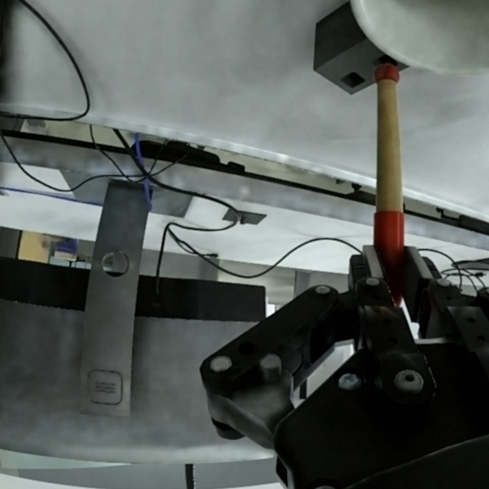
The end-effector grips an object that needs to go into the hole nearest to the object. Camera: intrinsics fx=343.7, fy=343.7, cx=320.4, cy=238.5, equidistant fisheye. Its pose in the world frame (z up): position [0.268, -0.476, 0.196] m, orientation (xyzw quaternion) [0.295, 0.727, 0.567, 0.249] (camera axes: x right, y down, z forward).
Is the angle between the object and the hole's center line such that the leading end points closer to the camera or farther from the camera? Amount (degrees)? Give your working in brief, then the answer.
If it were straight, the object would be seen about 48° from end-on
It's seen about 55° from end-on
Its back end leans 55 - 48 = 7° farther from the camera, so its leading end points closer to the camera
=> Closer, 7 deg
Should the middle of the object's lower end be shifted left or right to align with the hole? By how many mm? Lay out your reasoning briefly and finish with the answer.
Leading end at (386, 67), hole at (384, 63)
Gap along the axis ≈ 10.0 mm
Pushed straight in, it lands at (385, 55)
Its miss has a component of 1.2 px right
Scale that way ≈ 1.65 px/mm
Offset = 1.2 / 1.65 = 0.7 mm
=> Left, 0.7 mm
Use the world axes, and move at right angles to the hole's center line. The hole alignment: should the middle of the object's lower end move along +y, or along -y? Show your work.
Move right ≈ -0.7 mm, along [-0.84, 0.54, 0.00]
Move farther from the camera ≈ 7.5 mm, along [0.54, 0.84, 0.00]
y: -0.7 × 0.54 + 7.5 × 0.84 = 5.9 mm
=> +y
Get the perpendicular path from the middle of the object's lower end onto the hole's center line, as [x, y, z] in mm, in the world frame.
[4.7, 5.9, 0.0]
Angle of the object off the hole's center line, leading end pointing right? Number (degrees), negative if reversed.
2
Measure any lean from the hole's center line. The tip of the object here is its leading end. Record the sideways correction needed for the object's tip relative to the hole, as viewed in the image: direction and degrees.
Left, 2°
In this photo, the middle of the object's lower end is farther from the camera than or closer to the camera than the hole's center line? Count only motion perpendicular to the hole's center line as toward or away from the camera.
Closer
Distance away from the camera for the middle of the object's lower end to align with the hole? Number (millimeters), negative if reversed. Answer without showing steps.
7.5
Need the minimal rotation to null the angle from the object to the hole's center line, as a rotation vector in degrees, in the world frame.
[5, -6, 0]
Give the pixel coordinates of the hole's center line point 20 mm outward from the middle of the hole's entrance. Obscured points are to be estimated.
(386, 88)
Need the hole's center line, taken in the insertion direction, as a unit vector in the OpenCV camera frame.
[0.03, -0.97, 0.23]
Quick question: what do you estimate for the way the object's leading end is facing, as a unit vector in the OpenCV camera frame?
[0.04, -0.99, 0.10]
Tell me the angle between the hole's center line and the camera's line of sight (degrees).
47 deg
